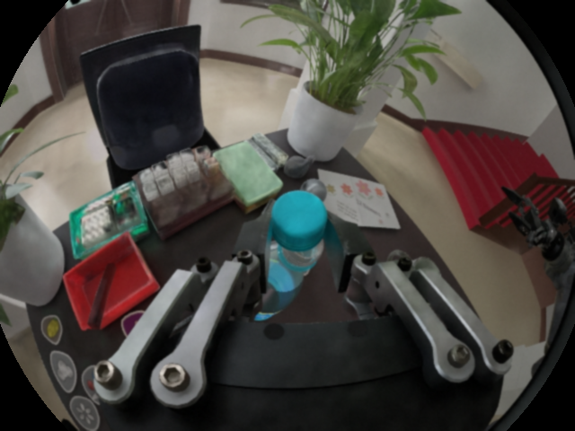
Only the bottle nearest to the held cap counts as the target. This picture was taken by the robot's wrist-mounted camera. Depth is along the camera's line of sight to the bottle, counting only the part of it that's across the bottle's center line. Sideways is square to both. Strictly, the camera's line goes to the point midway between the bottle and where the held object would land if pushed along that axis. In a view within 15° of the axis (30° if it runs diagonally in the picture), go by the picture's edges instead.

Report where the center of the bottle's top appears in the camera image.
[306, 241]
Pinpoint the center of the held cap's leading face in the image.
[297, 227]
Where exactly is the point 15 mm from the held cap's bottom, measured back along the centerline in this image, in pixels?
[299, 213]
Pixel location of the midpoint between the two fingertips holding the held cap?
[297, 213]
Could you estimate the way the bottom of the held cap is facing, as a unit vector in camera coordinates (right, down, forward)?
[-0.02, 0.52, 0.85]
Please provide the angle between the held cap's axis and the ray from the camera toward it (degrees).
29°
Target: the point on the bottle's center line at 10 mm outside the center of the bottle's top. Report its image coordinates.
[312, 234]
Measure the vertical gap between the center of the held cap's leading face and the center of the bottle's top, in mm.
8.3 mm
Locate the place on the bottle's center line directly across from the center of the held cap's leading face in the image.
[311, 236]
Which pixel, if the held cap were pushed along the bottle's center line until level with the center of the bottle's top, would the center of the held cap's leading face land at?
[293, 233]
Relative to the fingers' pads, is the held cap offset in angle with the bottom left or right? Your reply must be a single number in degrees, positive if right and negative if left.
0
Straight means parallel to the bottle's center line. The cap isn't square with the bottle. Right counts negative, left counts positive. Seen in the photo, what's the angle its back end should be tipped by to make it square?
-12°
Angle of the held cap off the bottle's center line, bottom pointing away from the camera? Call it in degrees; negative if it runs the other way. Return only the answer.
+9
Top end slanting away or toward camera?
toward
